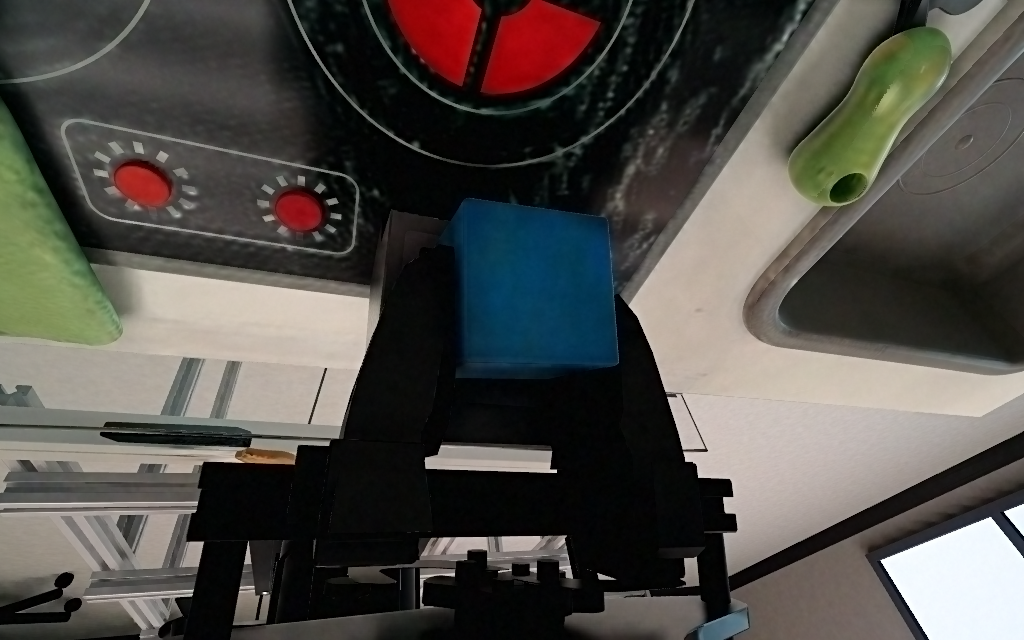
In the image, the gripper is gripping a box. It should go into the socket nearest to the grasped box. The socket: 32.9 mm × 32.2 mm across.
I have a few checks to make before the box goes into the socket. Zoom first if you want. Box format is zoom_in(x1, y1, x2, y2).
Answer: zoom_in(340, 180, 580, 420)
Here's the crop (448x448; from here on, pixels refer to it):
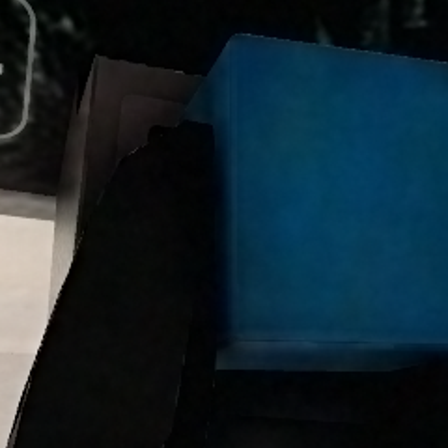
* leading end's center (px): (282, 256)
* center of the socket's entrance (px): (265, 262)
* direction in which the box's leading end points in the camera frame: [-0.36, 0.20, 0.91]
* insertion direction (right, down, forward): [-0.36, 0.21, 0.91]
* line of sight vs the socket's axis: 21 degrees
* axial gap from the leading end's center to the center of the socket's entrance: 2.2 mm
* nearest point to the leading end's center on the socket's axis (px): (270, 259)
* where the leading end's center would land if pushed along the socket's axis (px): (276, 259)
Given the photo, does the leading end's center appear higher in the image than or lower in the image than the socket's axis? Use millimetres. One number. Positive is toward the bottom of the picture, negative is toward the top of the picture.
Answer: -0.5
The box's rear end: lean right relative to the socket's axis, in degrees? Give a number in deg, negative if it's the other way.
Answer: 0
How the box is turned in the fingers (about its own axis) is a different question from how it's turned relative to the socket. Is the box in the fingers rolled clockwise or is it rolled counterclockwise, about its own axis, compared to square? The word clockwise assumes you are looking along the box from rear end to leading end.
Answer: counterclockwise
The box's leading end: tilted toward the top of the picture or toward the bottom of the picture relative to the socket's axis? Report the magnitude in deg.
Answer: 0 degrees
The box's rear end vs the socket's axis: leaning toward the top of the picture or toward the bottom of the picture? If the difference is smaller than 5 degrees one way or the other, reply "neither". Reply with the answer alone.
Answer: neither
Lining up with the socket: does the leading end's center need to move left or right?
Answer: left
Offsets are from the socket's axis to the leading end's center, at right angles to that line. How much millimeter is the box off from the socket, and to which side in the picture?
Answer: 1.6 mm to the right
